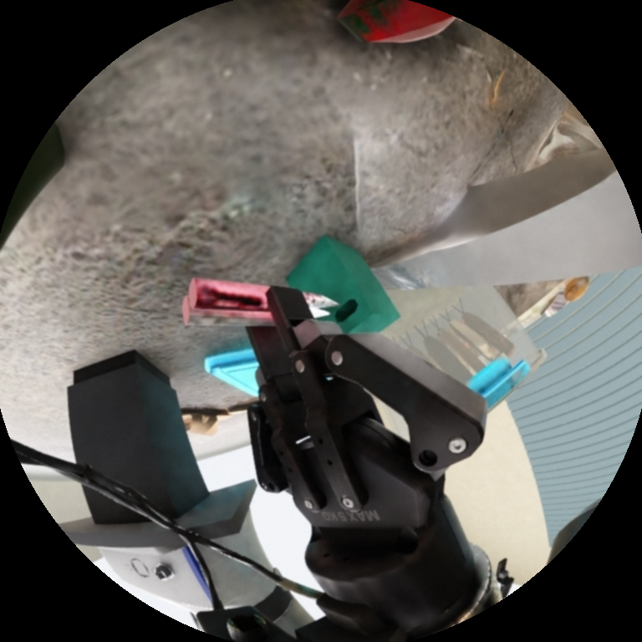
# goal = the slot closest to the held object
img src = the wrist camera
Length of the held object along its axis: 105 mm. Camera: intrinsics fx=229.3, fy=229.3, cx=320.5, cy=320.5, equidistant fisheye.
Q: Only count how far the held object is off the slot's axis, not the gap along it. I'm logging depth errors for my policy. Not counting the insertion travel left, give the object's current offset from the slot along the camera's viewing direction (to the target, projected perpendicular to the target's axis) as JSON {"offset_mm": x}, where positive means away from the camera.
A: {"offset_mm": 8}
